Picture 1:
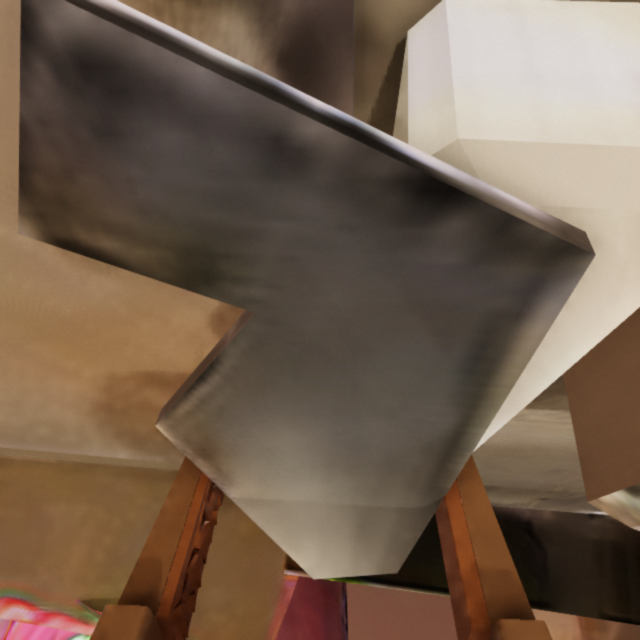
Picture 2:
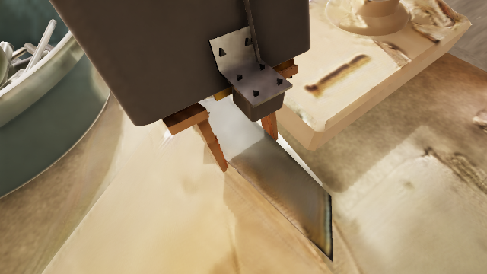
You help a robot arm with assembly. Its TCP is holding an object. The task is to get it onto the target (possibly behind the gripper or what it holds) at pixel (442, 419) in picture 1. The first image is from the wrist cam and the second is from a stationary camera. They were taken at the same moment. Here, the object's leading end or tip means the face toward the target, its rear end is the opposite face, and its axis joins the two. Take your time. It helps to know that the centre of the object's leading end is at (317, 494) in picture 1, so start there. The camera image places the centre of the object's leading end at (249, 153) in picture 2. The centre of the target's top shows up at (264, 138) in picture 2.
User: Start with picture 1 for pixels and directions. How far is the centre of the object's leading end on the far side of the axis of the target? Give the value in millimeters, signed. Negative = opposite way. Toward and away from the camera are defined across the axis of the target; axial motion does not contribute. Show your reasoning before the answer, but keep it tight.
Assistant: Picture 1: leading end at (317, 494), target at (442, 419)
Picture 2: leading end at (249, 153), target at (264, 138)
Let g be the gap along the axis, d the offset away from picture 1's camera, and s the offset to the right in picture 1
s ≈ -27.8 mm
In picture 1 it looks 17.4 mm out along the axis: 0.95 g + 0.31 d + 0.04 s = 17.4
In picture 2 it looks -14.2 mm out along the axis: 0.52 g - 0.63 d + 0.58 s = -14.2
Solving: g = 16.1 mm, d = 10.3 mm
Answer: 10.3

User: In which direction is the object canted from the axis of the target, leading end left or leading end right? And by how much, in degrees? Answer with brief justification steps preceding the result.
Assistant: Leading end at (317, 494)
10 mm back along its center line: (313, 540)
If it were straight, that would be at (313, 541)
The difference has a component of 1.0 px right
At about 4.48 px/mm, that's 1.0 / 4.48 = 0.2 mm
Its rear end leans asin(0.2 / 10) = 1° that way, so its leading end points left
Answer: 1° left

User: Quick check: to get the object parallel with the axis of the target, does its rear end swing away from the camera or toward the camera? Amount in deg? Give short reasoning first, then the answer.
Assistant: If it were straight, the object would be seen about 82° from end-on
It's seen about 73° from end-on
Its rear end leans 82 - 73 = 9° toward the camera, so its leading end points away from the camera
Answer: 9° away

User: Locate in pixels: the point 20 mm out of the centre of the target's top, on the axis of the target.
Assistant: (446, 516)

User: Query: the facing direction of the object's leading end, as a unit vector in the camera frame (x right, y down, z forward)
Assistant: [0.09, -0.78, 0.62]

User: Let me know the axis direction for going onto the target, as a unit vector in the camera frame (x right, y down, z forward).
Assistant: [0.09, -0.86, 0.50]

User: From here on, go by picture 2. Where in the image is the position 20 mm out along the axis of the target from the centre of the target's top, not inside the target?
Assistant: (265, 127)

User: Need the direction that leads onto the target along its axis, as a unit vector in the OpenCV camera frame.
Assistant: [0.06, 0.52, 0.85]

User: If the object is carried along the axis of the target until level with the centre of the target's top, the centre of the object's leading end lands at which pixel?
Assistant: (249, 161)

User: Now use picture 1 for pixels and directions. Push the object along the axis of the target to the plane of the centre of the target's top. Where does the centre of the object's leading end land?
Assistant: (324, 425)
